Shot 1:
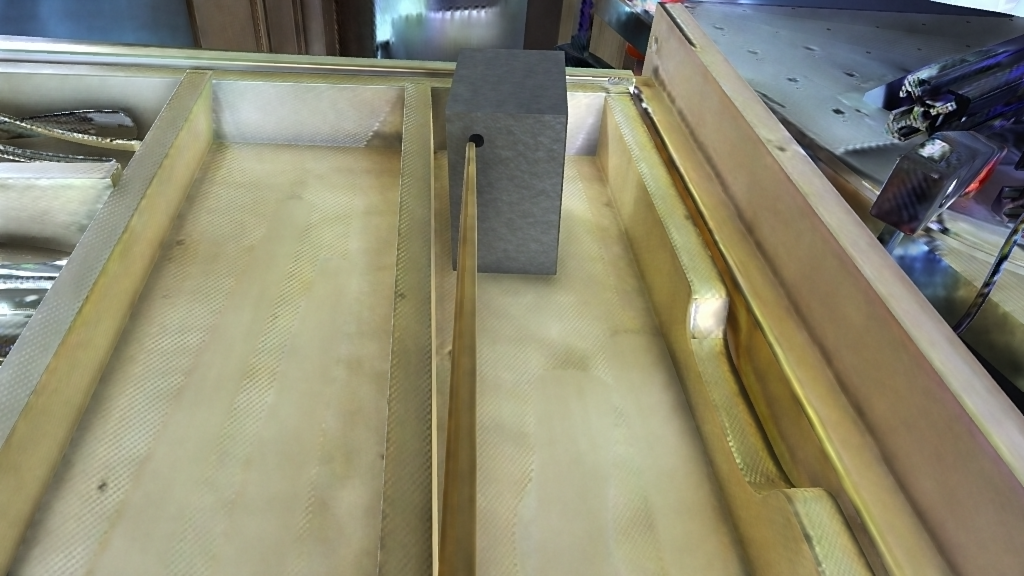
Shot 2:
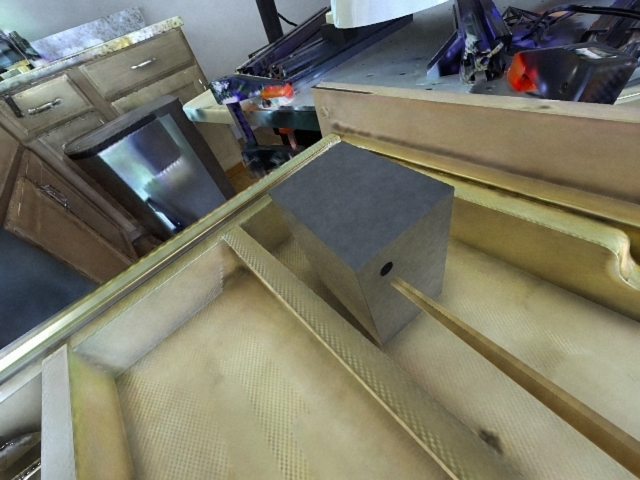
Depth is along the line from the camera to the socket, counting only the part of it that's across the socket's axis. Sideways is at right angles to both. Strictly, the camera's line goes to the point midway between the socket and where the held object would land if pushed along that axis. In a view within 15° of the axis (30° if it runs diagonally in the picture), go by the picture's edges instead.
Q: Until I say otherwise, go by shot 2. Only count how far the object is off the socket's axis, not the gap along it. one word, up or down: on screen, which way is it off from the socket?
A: down

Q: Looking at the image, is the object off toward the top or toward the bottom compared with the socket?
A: It's off toward the bottom of the image.

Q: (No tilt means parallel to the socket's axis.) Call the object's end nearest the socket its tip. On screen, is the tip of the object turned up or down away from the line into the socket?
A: down

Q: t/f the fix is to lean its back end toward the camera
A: true

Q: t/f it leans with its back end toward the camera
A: false

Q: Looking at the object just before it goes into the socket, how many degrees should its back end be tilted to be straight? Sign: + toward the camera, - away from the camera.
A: +2°

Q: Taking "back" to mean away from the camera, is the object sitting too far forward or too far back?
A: too far forward
